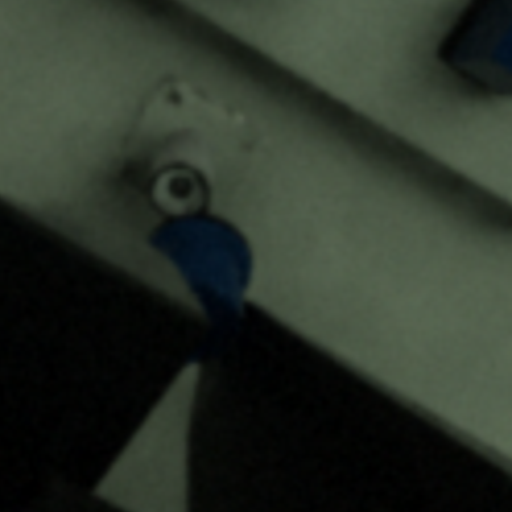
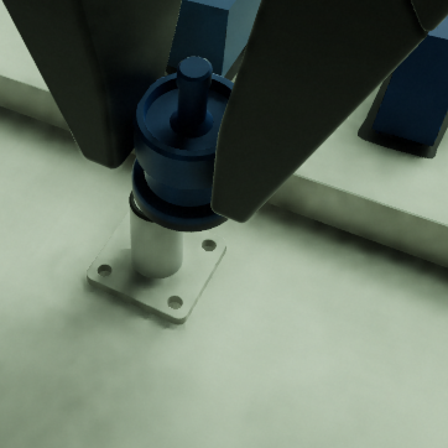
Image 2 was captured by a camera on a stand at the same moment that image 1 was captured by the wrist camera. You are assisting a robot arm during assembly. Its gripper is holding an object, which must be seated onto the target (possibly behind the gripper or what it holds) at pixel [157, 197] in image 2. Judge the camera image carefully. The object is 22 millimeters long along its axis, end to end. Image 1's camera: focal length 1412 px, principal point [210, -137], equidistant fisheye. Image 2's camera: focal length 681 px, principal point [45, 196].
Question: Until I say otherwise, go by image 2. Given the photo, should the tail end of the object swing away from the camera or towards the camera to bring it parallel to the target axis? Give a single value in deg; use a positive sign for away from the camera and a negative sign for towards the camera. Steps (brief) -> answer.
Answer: If it were straight, the object would be seen about 42° from end-on
It's seen about 34° from end-on
Its tail end leans 42 - 34 = 8° towards the camera, so its leading end points away from the camera
Final answer: +8

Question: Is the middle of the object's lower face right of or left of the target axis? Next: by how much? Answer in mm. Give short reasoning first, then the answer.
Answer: Leading end at [187, 186], target at [157, 197]
Gap along the axis ≈ 8.6 mm
Pushed straight on, it lands at [184, 227]
Its miss has a component of 28.2 px right
Scale that way ≈ 7.13 px/mm
Offset = 28.2 / 7.13 = 4.0 mm
Final answer: 4.0 mm right

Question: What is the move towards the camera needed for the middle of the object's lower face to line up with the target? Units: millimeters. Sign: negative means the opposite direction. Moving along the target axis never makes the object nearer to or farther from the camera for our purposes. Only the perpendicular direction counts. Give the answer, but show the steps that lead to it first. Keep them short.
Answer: Image 2: leading end at [187, 186], target at [157, 197]
Image 1: leading end at [198, 257], target at [178, 192]
Let g be the gap along the axis, d the offset away from image 2's camera, and s the offset to the right in image 2
s ≈ 4.0 mm
In image 2 it looks 1.6 mm out along the axis: 0.65 g + 0.76 d - 0.02 s = 1.6
In image 1 it looks 7.8 mm out along the axis: 0.38 g - 0.92 d - 0.07 s = 7.8
Solving: g = 8.7 mm, d = -5.2 mm
Final answer: -5.2
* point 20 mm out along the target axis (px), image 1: [164, 253]
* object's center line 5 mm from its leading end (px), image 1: [194, 278]
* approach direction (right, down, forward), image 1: [0.06, -0.15, 0.99]
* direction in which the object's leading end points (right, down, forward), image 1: [0.09, -0.28, 0.96]
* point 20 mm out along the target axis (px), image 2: [160, 92]
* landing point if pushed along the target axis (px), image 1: [202, 231]
